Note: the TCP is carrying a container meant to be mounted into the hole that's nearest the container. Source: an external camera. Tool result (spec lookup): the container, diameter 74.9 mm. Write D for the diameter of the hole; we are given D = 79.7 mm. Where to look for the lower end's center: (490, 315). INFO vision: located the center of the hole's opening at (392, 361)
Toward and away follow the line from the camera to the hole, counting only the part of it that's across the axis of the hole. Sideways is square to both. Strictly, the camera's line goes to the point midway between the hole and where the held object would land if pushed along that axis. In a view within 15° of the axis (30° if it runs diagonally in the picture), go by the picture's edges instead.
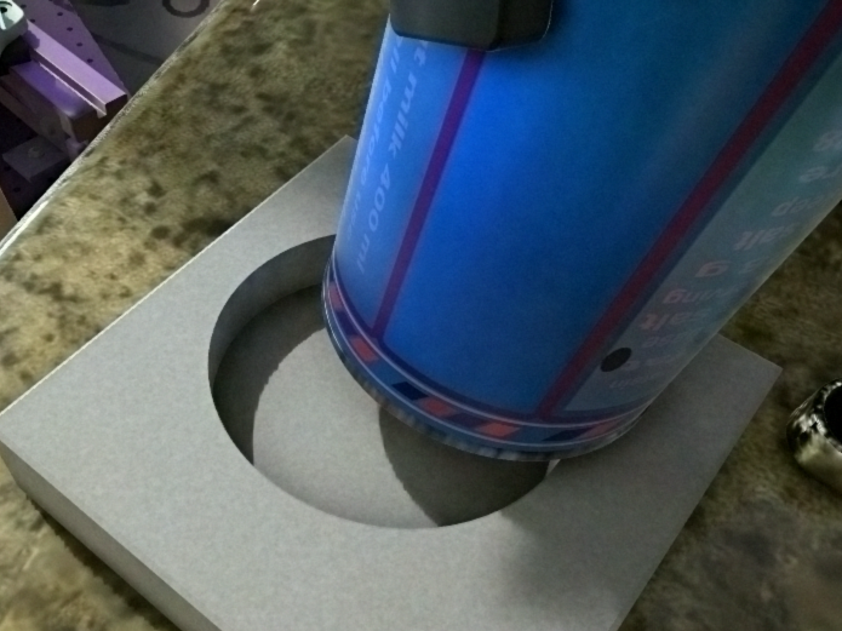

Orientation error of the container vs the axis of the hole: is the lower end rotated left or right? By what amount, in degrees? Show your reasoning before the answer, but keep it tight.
Lower end at (490, 315)
50 mm back along its center line: (601, 106)
If it were straight, that would be at (575, 108)
The difference has a component of 24.5 px right
At about 6.4 px/mm, that's 24.5 / 6.4 = 3.8 mm
Its back end leans asin(3.8 / 50) = 4° that way, so its lower end points left
=> left, 4°
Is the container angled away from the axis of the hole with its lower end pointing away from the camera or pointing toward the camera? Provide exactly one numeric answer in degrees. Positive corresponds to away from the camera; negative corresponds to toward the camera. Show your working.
Lower end at (490, 315)
50 mm back along its center line: (601, 106)
If it were straight, that would be at (575, 108)
The difference has a component of 8.9 px away from the camera
At about 3.74 px/mm, that's 8.9 / 3.74 = 2.4 mm
Its back end leans asin(2.4 / 50) = 3° that way, so its lower end points toward the camera
=> -3
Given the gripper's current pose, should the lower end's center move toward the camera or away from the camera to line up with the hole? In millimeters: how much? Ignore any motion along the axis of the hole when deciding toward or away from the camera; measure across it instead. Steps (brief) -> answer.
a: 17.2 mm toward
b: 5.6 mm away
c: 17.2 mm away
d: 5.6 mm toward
Lower end at (490, 315), hole at (392, 361)
Gap along the axis ≈ 3.5 mm
Pushed straight in, it lands at (485, 326)
Its miss has a component of 60.3 px away from the camera
Scale that way ≈ 3.51 px/mm
Offset = 60.3 / 3.51 = 17.2 mm
=> a
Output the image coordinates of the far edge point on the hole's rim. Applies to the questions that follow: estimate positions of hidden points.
(438, 238)
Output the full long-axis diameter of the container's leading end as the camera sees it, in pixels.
351 px
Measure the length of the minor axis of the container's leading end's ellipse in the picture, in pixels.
246 px
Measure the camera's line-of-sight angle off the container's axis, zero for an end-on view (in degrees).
47°
